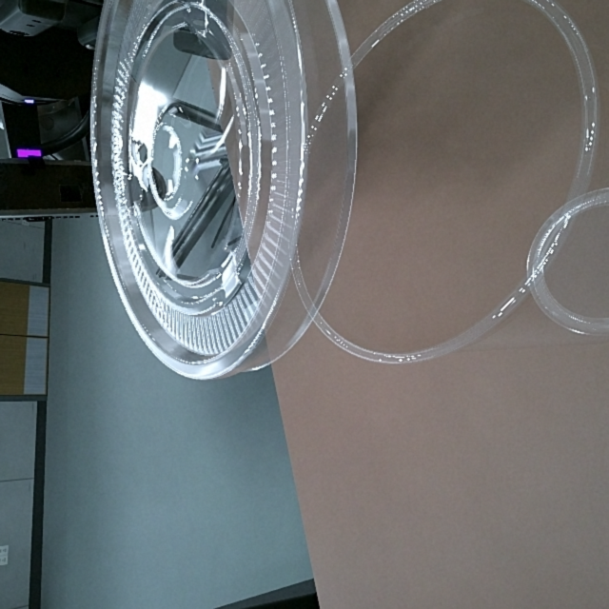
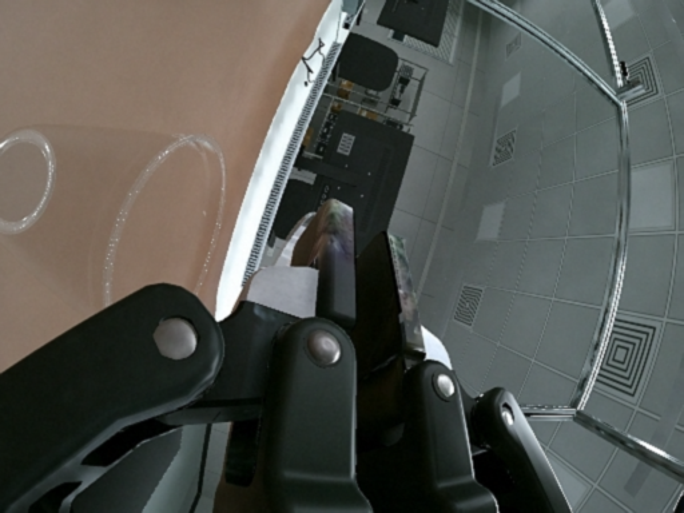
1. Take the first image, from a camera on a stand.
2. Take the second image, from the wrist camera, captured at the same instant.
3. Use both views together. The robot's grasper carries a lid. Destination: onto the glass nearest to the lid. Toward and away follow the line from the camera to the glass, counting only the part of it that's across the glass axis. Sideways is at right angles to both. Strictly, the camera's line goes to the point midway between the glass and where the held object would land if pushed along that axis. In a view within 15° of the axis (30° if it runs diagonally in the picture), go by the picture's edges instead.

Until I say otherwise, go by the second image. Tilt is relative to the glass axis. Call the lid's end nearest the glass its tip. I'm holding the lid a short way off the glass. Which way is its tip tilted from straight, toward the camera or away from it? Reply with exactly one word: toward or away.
toward
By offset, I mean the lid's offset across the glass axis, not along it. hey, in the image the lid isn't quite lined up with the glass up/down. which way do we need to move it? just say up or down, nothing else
up
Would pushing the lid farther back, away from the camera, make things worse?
No
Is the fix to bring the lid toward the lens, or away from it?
Away from the lens, 1.3 mm.
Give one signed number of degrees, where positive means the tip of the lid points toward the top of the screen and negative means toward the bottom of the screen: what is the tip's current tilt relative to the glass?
2
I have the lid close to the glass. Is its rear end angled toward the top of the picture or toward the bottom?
Bottom
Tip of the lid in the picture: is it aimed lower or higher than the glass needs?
higher
